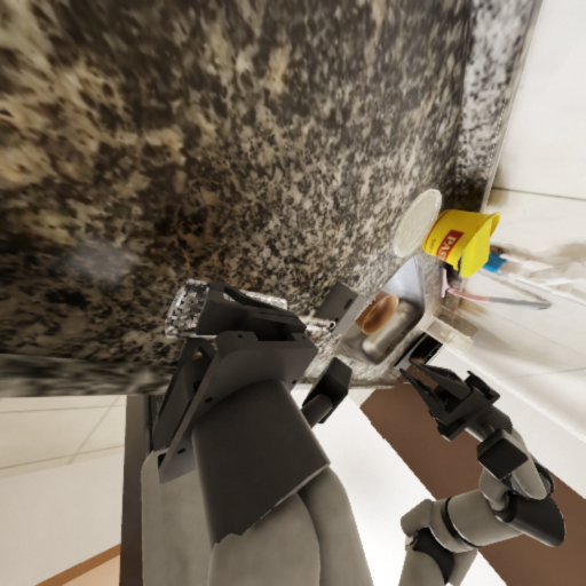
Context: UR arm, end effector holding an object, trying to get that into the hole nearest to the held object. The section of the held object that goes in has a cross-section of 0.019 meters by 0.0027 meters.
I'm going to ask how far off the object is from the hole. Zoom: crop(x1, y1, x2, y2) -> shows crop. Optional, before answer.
crop(270, 270, 390, 390)
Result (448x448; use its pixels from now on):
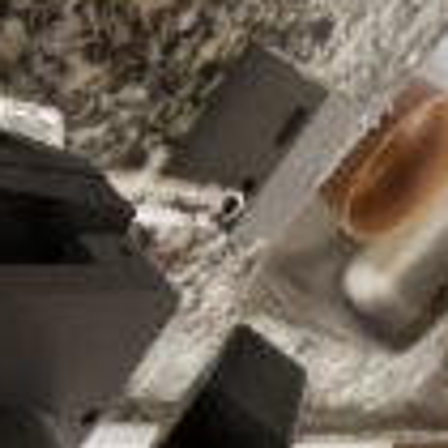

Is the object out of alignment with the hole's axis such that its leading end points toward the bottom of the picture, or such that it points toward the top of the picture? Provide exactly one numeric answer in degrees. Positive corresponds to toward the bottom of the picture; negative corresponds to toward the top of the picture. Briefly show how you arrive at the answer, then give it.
Leading end at (240, 207)
50 mm back along its center line: (171, 200)
If it were straight, that would be at (176, 198)
The difference has a component of 2.9 px toward the bottom of the picture
At about 2.47 px/mm, that's 2.9 / 2.47 = 1.2 mm
Its tail end leans asin(1.2 / 50) = 1° that way, so its leading end points toward the top of the picture
Answer: -1
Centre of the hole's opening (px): (240, 197)
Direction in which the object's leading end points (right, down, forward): [0.71, 0.18, 0.68]
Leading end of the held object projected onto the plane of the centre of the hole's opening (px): (242, 208)
